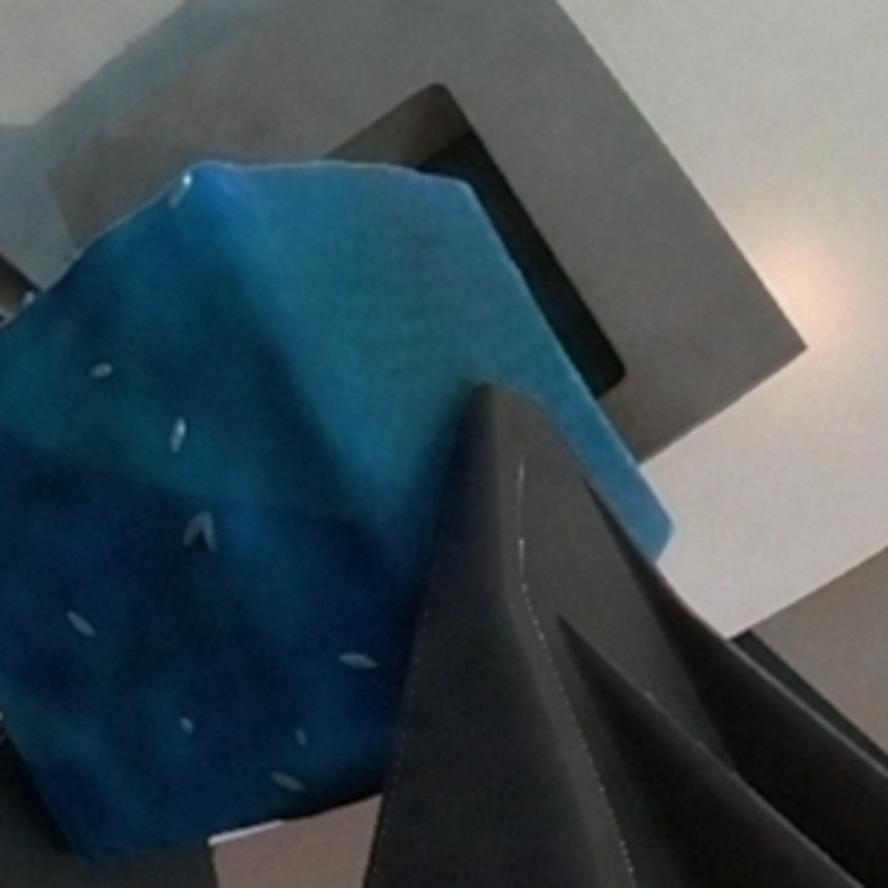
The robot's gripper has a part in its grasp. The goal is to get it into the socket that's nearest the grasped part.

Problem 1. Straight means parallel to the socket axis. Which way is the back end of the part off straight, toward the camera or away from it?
Away from the camera, by 7.2°.

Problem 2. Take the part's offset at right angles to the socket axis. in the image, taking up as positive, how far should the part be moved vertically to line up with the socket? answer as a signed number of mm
+19 mm

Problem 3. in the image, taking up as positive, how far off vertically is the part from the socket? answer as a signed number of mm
-19 mm

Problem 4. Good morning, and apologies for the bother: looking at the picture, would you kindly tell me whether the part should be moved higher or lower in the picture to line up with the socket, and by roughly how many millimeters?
Higher, by 19 mm

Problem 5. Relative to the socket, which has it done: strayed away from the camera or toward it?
toward

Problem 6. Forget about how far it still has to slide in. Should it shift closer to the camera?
No

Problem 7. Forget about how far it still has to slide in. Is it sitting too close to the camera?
Yes

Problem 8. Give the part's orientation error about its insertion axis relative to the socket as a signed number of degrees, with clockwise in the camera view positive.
2.7°

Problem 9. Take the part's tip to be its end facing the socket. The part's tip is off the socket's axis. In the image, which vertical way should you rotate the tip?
Down

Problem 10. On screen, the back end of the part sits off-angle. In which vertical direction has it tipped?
Down
